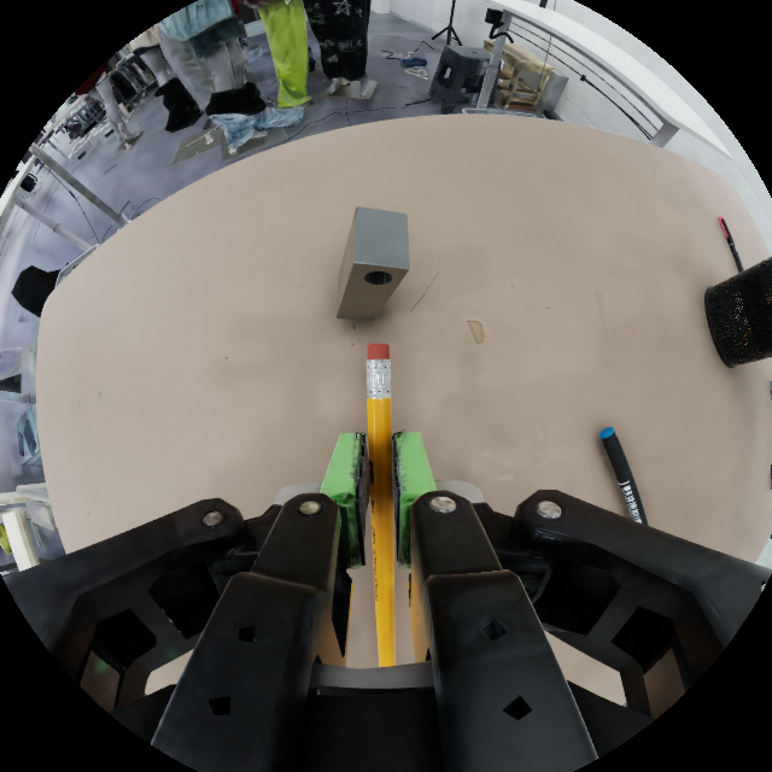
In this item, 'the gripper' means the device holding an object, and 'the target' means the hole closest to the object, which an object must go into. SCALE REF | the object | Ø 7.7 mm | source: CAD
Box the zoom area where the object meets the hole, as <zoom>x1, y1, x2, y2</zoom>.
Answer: <zoom>210, 250, 470, 510</zoom>
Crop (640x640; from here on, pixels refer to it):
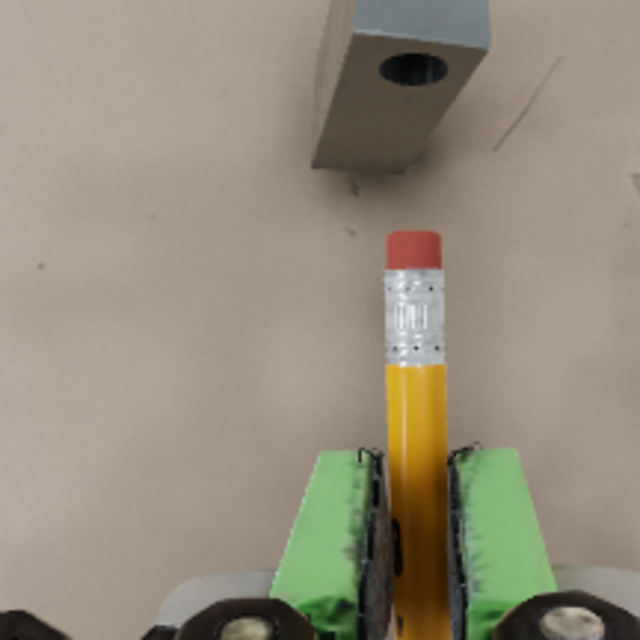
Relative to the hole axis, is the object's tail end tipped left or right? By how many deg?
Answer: Right, 1 deg
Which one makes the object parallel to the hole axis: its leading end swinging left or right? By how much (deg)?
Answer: Right, 1 deg
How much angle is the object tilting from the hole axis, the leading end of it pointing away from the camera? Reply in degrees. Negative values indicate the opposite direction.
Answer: -9
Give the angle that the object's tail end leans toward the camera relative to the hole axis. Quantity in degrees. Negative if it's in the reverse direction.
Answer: -9
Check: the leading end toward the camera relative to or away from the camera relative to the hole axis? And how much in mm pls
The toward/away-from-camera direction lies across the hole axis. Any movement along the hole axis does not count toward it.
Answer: Toward, 3.1 mm
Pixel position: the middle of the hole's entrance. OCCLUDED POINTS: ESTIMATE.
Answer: (413, 70)
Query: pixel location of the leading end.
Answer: (413, 232)
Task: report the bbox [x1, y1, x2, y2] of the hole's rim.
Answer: [378, 53, 448, 85]
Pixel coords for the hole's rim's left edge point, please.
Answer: (378, 70)
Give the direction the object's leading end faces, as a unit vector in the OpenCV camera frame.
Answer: [-0.02, -1.00, -0.03]
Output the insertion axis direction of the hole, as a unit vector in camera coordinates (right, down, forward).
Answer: [0.00, -0.99, 0.13]
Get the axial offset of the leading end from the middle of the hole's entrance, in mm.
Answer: 25.0 mm
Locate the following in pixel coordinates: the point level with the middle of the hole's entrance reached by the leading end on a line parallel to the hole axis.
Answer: (413, 59)
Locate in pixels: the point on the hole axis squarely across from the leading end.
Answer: (413, 239)
